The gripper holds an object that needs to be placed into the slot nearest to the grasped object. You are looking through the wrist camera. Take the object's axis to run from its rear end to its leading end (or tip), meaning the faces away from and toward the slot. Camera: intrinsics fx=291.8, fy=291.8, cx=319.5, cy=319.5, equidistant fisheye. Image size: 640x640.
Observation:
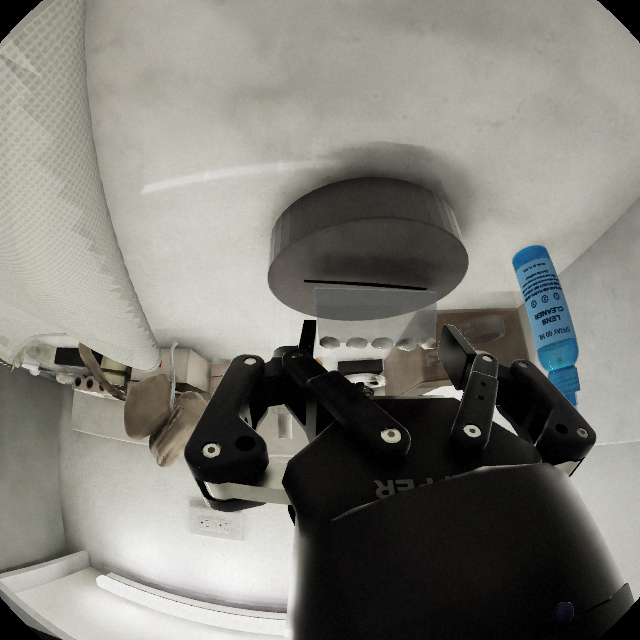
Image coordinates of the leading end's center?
[379, 289]
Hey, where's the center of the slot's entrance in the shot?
[369, 284]
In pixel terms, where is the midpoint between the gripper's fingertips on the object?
[377, 330]
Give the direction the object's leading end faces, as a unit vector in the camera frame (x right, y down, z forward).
[-0.02, -0.97, 0.23]
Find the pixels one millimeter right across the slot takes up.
1.7
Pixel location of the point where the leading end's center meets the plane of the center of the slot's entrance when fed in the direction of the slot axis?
[378, 283]
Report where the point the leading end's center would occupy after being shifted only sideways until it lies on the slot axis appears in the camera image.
[370, 290]
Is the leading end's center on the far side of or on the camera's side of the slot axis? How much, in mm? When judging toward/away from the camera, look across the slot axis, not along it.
camera's side, 0.1 mm
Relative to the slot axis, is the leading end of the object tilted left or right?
right
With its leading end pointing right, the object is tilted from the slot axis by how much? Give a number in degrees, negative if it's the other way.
2
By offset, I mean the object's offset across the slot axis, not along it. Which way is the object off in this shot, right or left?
It's off to the right.
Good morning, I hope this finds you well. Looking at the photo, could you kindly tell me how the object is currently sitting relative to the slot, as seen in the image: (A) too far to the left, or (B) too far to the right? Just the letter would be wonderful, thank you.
B
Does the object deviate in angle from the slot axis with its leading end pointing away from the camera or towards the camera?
towards
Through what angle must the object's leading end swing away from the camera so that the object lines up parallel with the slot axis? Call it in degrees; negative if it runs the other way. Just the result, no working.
8
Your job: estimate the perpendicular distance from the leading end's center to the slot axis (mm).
5.4 mm
